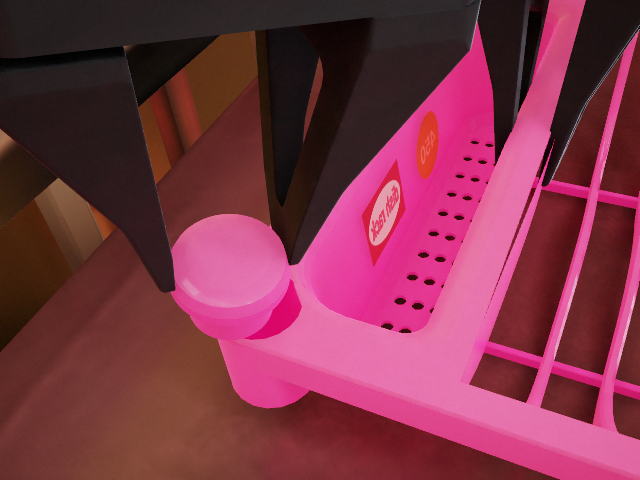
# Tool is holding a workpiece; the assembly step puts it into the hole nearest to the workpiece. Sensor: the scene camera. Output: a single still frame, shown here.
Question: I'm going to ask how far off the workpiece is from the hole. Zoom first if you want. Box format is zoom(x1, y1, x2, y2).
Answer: zoom(80, 200, 330, 450)
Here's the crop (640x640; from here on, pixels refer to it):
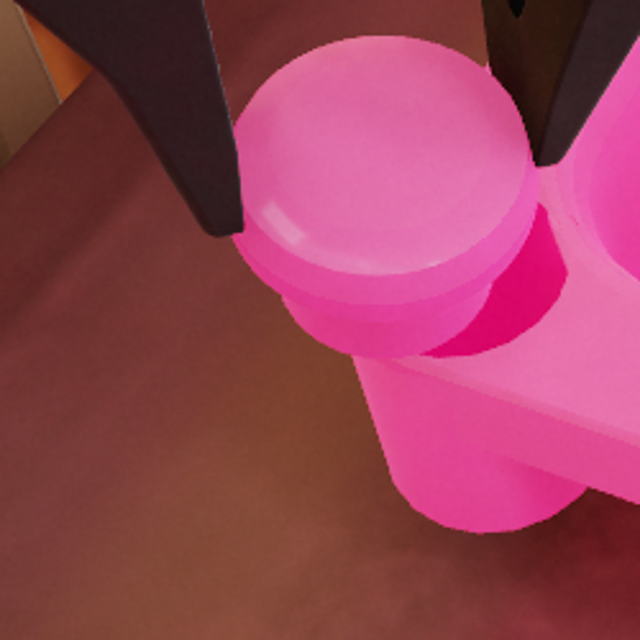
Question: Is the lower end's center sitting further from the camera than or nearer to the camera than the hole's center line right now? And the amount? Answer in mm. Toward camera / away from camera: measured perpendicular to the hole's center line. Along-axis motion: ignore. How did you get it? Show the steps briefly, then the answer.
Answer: Lower end at [386, 262], hole at [461, 268]
Gap along the axis ≈ 9.0 mm
Pushed straight in, it lands at [402, 317]
Its miss has a component of 31.8 px nearer to the camera
Scale that way ≈ 7.17 px/mm
Offset = 31.8 / 7.17 = 4.4 mm
Answer: nearer, 4.4 mm
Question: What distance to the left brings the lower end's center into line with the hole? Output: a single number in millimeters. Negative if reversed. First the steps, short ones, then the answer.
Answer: Lower end at [386, 262], hole at [461, 268]
Gap along the axis ≈ 9.0 mm
Pushed straight in, it lands at [402, 317]
Its miss has a component of 69.5 px to the left
Scale that way ≈ 9.46 px/mm
Offset = 69.5 / 9.46 = 7.3 mm
Answer: -7.3
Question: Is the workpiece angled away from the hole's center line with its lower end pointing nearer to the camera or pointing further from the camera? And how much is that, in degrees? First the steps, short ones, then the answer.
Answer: If it were straight, the workpiece would be seen about 42° from end-on
It's seen about 31° from end-on
Its upper end leans 42 - 31 = 11° nearer to the camera, so its lower end points further from the camera
Answer: further, 11°
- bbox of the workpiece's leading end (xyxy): [276, 173, 495, 359]
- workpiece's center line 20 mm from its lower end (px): [381, 149]
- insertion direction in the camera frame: [0.09, 0.71, 0.70]
